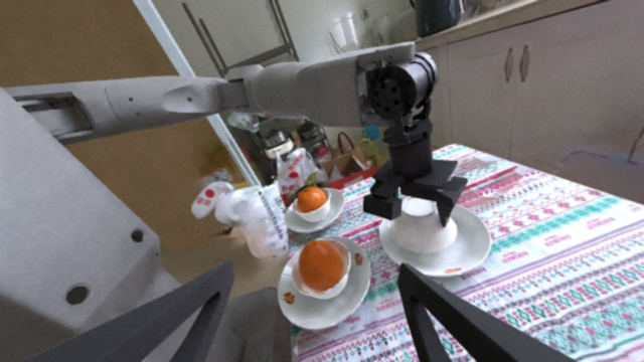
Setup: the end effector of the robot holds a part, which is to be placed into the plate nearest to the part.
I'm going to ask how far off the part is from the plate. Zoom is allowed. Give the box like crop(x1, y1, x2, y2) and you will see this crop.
crop(340, 120, 530, 310)
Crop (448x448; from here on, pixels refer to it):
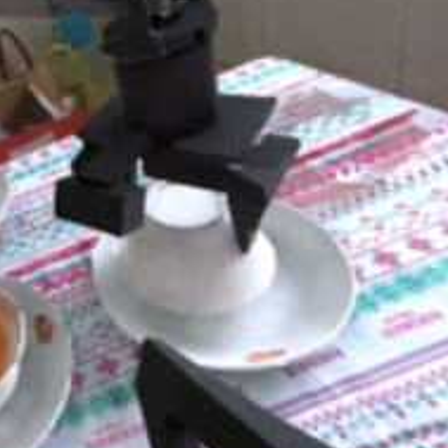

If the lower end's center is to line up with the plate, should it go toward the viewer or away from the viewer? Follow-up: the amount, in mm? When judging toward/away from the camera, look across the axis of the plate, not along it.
Hard to tell from this view: somewhere between 5.0 mm toward and 5.0 mm away. A closer look or another angle would help.

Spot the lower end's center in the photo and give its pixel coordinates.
[190, 255]

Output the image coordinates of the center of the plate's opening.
[206, 261]

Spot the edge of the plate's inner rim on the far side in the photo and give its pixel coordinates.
[195, 190]

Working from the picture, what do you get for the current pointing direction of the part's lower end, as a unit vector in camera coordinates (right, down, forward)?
[0.33, 0.82, 0.47]

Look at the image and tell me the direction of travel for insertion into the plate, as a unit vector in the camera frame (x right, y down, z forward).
[0.34, 0.82, 0.47]

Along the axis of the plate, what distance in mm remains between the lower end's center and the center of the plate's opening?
Unclear from this far: probably 0 to 35 mm. A closer look would help.

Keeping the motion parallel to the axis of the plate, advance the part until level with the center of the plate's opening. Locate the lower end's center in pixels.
[191, 258]
